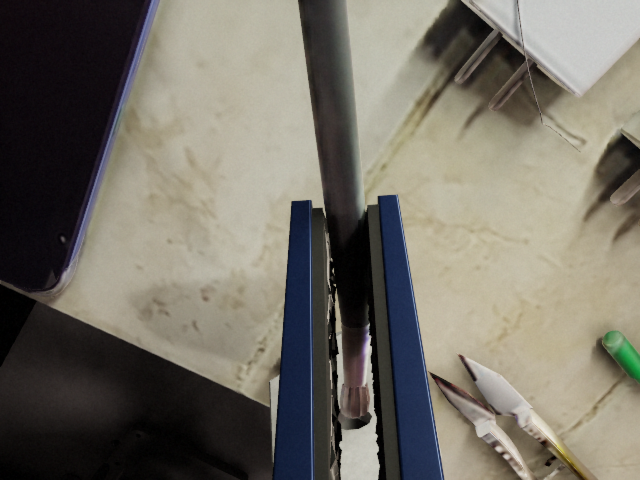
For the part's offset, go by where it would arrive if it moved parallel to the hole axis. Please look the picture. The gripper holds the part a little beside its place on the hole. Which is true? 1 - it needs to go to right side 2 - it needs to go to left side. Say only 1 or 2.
2

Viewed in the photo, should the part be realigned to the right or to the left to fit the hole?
Left

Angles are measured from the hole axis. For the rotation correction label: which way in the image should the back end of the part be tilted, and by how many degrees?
Left, 1.6°

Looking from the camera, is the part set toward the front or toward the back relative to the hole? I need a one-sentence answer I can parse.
It is set toward the front.

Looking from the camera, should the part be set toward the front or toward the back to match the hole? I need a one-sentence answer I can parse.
It should be set toward the back.

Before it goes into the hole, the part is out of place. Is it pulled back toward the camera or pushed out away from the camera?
Pulled back

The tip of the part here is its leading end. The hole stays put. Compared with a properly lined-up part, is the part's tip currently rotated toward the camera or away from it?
The tip is rotated 10.4° toward the camera.

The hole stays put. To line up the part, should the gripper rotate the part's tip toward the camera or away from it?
Rotate the tip 10.4° away from the camera.
